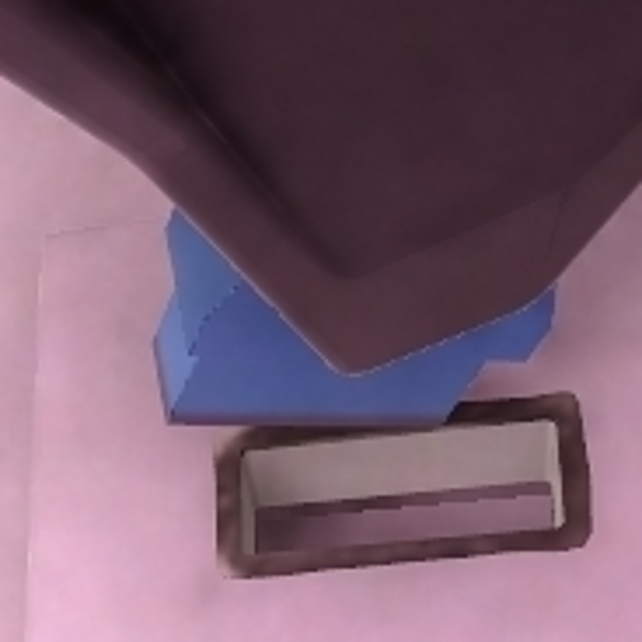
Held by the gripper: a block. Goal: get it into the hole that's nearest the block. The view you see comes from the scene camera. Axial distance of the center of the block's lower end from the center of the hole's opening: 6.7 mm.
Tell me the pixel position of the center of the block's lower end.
[296, 384]
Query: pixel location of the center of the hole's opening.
[396, 485]
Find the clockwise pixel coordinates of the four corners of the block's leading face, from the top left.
[150, 341], [421, 346], [442, 427], [165, 425]
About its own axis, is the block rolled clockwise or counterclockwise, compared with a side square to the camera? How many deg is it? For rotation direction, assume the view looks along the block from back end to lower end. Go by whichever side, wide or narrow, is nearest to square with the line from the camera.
Counterclockwise, 33.6°
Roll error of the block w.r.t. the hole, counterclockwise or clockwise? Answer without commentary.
Counterclockwise
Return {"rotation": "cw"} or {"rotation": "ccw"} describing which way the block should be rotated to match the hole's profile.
{"rotation": "cw"}
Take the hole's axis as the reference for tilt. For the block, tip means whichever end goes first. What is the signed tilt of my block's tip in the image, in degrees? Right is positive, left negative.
-25.2°
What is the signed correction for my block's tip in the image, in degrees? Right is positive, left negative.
25.2°
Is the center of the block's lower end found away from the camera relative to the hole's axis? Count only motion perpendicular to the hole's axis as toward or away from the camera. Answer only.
Yes
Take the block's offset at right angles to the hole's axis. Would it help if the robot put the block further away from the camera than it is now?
No
